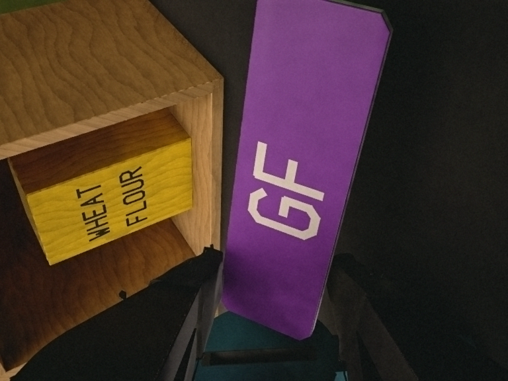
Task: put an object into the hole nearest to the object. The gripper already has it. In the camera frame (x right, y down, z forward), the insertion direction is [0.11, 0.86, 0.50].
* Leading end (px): (264, 321)
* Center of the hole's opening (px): (258, 356)
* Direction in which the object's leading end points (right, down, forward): [-0.13, 0.83, 0.54]
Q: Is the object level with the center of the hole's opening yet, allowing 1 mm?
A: No
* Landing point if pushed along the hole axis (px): (268, 352)
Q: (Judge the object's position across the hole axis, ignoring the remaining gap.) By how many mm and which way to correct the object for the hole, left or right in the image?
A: 2.9 mm left
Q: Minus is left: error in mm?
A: 2.9 mm
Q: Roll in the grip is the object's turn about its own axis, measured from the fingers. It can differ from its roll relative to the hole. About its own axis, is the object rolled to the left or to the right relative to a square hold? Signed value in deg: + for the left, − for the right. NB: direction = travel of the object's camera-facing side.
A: 21
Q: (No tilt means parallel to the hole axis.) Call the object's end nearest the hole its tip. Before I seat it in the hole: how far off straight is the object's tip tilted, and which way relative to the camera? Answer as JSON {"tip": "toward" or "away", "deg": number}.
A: {"tip": "away", "deg": 4}
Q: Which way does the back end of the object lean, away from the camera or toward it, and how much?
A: Toward the camera, 4 degrees.
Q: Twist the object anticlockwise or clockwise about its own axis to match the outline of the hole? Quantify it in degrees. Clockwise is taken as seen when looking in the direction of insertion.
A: Anticlockwise, 22 deg
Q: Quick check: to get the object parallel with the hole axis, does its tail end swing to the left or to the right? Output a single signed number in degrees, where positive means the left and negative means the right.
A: 13
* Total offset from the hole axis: 3.0 mm
